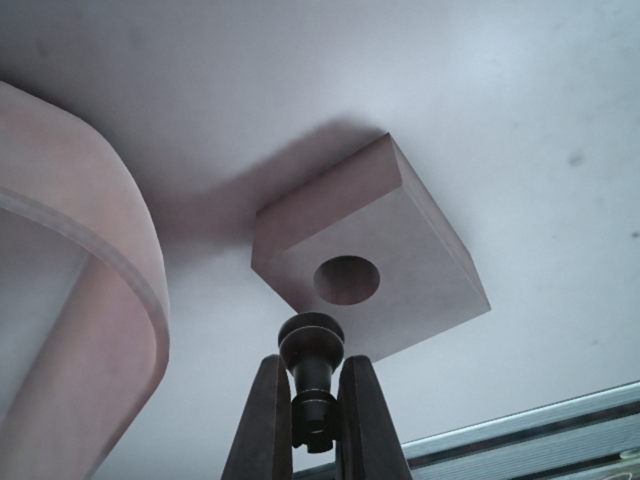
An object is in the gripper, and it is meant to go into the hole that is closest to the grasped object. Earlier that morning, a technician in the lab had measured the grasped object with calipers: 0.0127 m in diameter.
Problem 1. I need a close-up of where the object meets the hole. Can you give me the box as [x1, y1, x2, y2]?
[120, 170, 410, 460]
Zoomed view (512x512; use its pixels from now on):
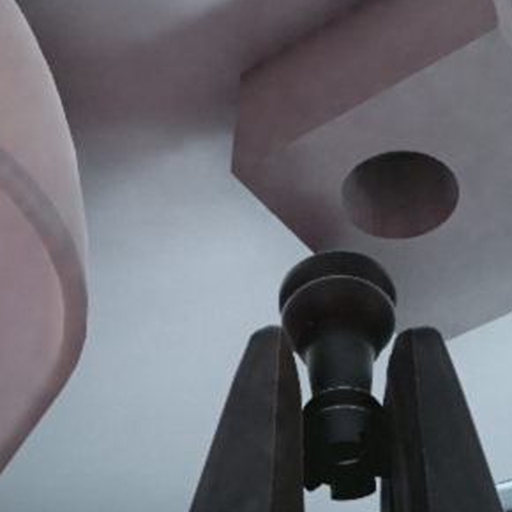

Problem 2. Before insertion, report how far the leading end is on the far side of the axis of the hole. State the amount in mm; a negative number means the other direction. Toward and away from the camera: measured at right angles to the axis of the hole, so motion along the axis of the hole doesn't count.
+5.4

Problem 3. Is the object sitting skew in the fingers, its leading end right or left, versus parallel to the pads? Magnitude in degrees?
left, 1°

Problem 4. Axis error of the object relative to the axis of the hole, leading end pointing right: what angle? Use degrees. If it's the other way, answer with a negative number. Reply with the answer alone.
-1

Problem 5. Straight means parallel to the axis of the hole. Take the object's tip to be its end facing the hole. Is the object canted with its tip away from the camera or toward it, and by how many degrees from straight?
Tip away from the camera, 4°

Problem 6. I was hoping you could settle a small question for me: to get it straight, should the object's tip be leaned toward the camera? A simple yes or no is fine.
Yes
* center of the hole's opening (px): (399, 196)
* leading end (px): (337, 292)
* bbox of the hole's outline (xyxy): [339, 150, 459, 239]
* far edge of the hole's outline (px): (400, 239)
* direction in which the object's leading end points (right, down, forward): [-0.04, -0.56, 0.83]
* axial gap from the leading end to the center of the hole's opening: 8.6 mm
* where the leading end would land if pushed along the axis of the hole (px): (335, 235)
